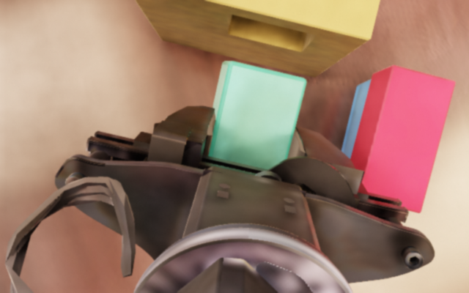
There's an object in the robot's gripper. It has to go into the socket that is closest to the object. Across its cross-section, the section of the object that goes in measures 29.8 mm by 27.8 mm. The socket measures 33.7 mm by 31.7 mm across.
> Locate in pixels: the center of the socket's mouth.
[268, 34]
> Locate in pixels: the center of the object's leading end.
[262, 68]
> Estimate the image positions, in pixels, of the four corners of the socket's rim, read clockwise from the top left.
[227, 13], [316, 35], [302, 52], [227, 34]
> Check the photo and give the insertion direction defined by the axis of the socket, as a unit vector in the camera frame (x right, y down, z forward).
[0.23, -0.97, -0.02]
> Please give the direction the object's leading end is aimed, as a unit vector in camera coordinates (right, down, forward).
[0.23, -0.96, -0.17]
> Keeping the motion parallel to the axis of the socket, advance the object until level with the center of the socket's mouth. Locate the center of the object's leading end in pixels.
[271, 31]
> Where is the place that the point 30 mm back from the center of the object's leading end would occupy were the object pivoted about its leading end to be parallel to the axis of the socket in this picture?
[244, 143]
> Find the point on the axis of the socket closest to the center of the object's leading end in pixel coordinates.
[259, 70]
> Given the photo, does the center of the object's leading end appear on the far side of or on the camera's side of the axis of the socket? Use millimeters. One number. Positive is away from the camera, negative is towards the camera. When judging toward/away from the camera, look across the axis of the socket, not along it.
-5.6
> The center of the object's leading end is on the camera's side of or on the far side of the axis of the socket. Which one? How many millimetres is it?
Camera's side, 5.6 mm
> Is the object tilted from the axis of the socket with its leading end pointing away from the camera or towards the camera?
Towards
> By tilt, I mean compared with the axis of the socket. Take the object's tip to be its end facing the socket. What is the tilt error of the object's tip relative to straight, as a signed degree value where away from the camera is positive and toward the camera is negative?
-9.0°
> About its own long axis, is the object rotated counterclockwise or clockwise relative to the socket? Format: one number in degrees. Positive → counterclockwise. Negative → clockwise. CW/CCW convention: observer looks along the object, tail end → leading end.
-8.3
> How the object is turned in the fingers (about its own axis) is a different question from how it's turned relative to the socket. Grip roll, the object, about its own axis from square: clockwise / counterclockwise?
Clockwise
